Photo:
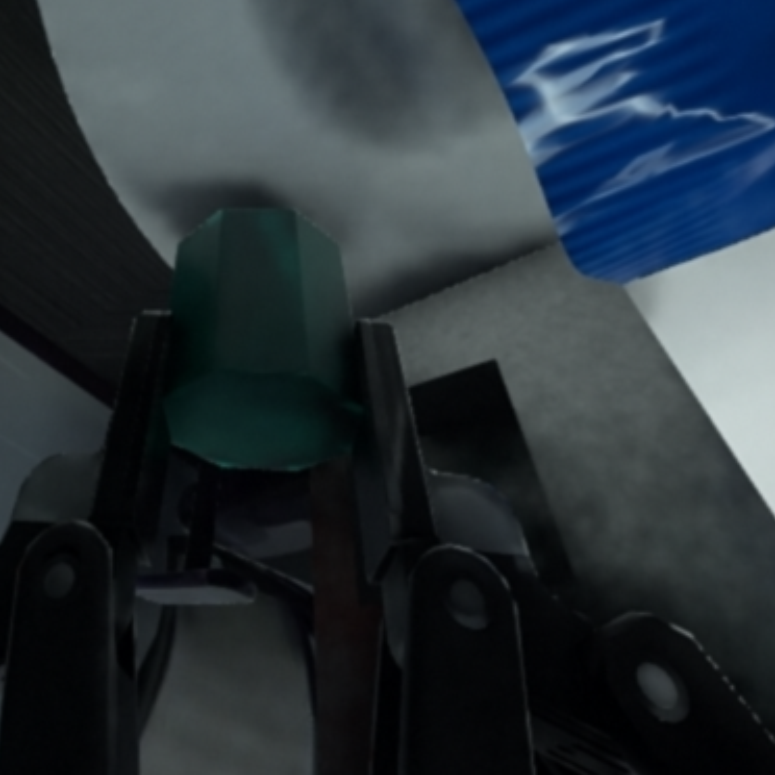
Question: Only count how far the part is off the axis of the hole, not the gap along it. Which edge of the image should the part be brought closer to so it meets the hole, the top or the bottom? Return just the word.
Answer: bottom

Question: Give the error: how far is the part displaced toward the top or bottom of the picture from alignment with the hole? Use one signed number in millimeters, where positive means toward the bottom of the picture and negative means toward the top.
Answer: -1 mm

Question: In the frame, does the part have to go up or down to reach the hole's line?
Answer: It has to go down in the frame.

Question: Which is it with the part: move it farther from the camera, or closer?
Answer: Move it closer to the camera, 19 mm.

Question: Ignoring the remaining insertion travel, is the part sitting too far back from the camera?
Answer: Yes.

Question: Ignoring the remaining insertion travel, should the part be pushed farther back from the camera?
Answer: No.

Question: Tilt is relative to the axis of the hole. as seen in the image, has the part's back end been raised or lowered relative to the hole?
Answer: it's been lowered.

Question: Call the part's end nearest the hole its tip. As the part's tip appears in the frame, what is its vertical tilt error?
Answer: Tip tilted up

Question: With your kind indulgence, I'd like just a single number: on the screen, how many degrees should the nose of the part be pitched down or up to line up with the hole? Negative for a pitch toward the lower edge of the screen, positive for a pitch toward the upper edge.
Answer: -8°
